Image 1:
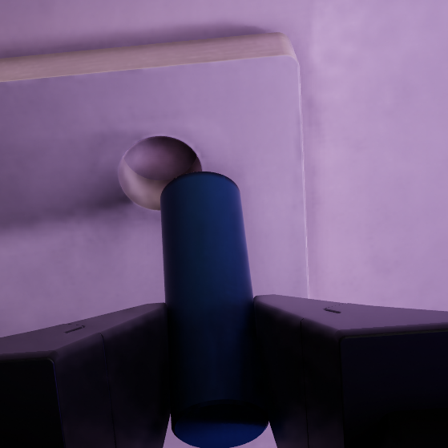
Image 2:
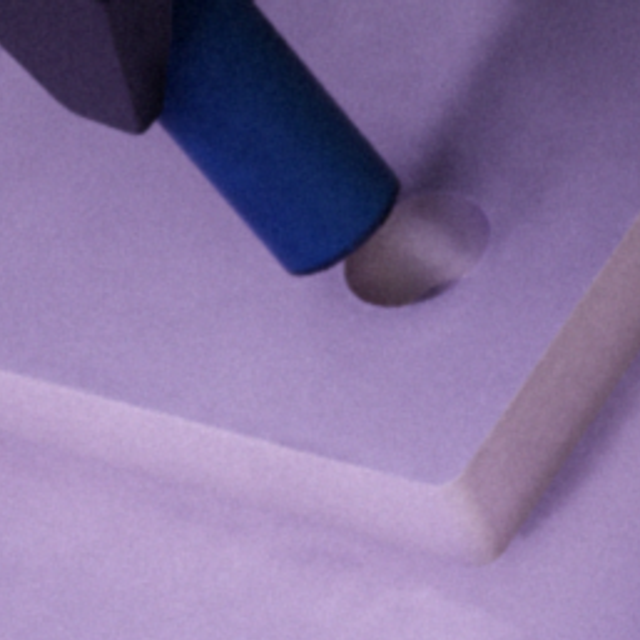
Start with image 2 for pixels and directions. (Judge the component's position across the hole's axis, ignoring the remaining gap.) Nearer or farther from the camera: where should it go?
farther

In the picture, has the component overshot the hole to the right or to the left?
It has overshot to the left.

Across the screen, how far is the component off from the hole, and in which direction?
6 mm to the left

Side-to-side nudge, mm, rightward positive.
6 mm

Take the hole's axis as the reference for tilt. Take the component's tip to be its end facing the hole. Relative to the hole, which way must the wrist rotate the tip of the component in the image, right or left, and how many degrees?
Left, 12 degrees

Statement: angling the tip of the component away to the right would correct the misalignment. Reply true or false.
false

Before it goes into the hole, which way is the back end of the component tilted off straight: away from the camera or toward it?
The back end is tilted 16° away from the camera.
